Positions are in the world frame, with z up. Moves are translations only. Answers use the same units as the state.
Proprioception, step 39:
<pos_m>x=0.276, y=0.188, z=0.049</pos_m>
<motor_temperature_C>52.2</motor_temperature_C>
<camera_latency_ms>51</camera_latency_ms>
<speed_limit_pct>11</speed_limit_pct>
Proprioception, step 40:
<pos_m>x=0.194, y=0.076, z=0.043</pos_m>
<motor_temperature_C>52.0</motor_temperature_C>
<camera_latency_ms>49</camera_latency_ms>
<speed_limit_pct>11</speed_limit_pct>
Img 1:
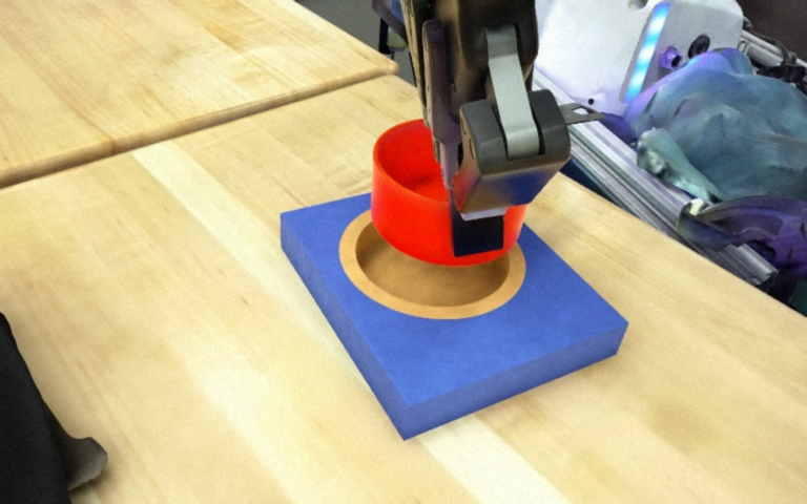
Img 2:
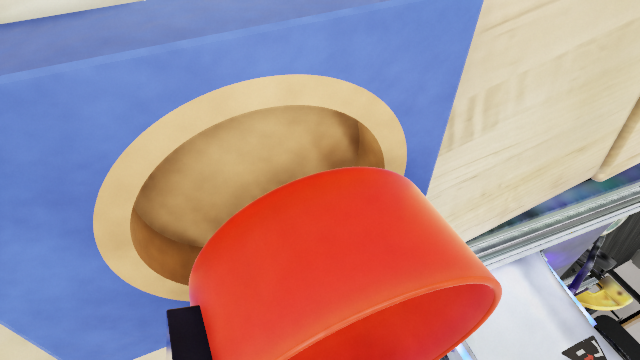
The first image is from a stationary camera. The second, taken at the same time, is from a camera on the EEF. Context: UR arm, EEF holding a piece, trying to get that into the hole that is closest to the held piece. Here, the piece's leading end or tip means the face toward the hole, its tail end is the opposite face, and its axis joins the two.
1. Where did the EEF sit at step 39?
x=0.276, y=0.188, z=0.049
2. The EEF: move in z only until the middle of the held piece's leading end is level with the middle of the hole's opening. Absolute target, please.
x=0.194, y=0.076, z=0.033
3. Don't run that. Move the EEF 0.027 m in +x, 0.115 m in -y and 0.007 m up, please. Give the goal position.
x=0.221, y=-0.039, z=0.050
